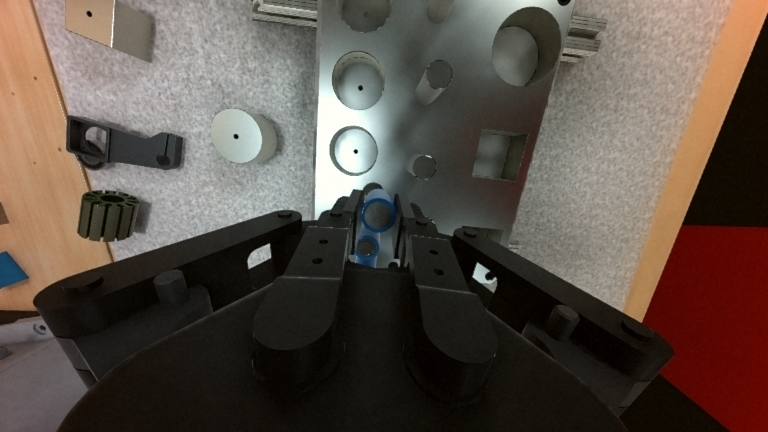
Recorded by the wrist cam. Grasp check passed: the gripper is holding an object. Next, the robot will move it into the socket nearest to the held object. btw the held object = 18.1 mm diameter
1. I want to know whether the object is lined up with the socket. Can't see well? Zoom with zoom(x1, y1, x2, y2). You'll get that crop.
zoom(320, 140, 420, 240)
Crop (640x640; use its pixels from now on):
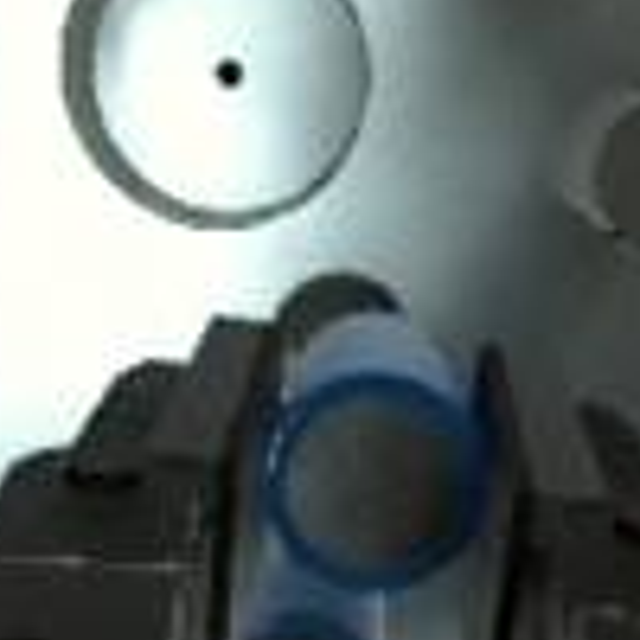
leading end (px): (369, 386)
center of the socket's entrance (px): (340, 343)
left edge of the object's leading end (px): (294, 387)
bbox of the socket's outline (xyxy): [271, 273, 410, 411]
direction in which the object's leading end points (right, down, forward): [-0.03, -0.19, 0.98]
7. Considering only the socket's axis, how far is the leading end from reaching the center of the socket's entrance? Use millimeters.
Hard to tell when looking along the axis: roughly 15 to 35 mm. A look from the side would help.
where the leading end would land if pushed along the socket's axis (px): (372, 358)
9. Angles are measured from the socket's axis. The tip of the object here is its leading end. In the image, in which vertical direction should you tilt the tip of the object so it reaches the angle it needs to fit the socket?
Up
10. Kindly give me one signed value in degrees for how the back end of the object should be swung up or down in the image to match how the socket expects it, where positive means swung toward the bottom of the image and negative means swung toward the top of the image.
+4.7°
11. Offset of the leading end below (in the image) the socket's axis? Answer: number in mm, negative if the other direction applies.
2.0
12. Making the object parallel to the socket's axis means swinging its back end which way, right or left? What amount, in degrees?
left, 1.8°
